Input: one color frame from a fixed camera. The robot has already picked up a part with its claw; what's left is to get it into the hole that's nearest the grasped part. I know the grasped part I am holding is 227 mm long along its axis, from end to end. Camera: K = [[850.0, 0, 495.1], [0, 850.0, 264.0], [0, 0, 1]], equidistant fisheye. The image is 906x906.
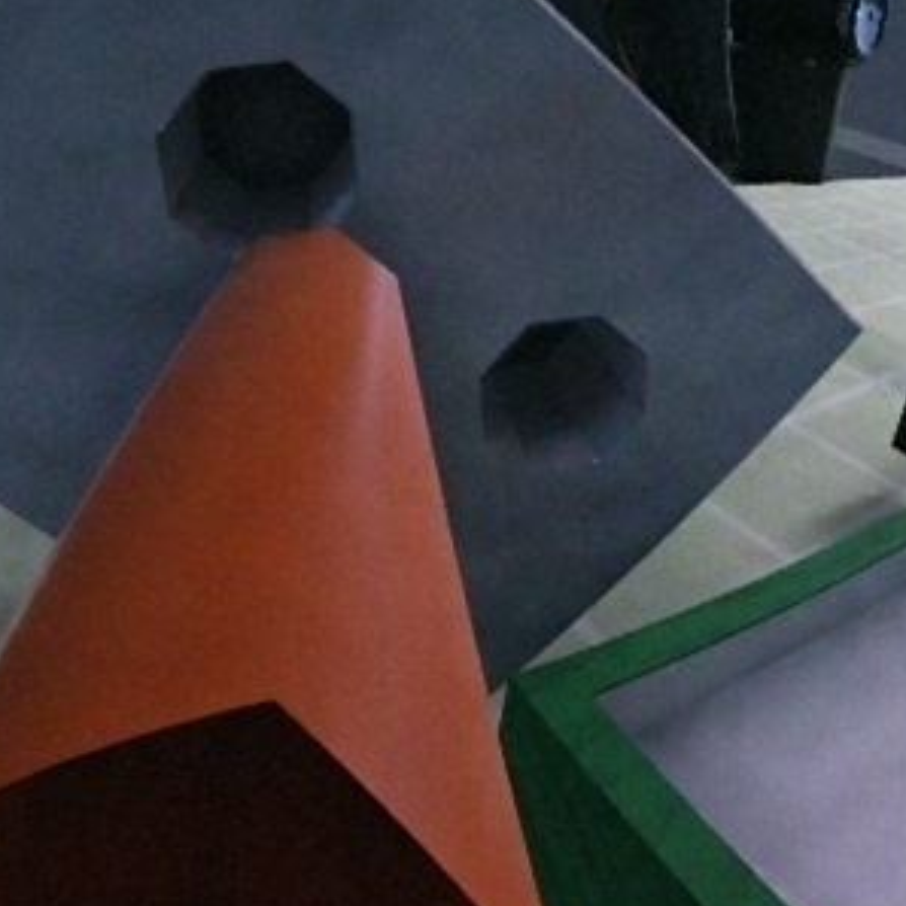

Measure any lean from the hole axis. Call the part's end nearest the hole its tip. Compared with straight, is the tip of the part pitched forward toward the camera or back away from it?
The tip is pitched back away from the camera.
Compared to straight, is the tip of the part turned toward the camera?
No
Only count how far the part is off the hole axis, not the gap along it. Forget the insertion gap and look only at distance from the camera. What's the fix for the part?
Move it toward the camera.
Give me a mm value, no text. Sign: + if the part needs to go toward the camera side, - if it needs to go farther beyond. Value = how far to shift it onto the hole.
10.9
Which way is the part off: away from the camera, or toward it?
away
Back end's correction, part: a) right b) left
a
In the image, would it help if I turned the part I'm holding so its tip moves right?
No
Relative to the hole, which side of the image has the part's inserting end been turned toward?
Right
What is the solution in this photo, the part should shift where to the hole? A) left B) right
A
